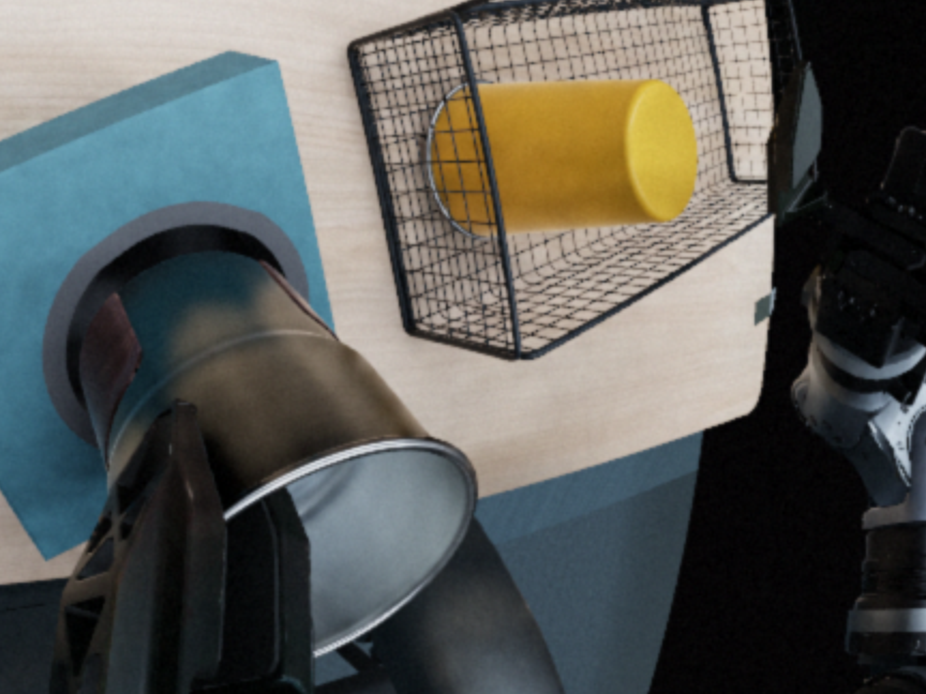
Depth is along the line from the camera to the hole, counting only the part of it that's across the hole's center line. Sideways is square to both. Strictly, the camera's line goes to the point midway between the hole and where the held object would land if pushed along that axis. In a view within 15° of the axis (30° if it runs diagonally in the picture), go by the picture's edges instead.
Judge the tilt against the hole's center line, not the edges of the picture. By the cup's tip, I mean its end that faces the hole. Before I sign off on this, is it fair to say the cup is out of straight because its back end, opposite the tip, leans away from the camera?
Yes
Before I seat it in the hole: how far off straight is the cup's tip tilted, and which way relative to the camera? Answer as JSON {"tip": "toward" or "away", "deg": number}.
{"tip": "toward", "deg": 3.7}
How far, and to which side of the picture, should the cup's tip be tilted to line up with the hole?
8.8° to the left
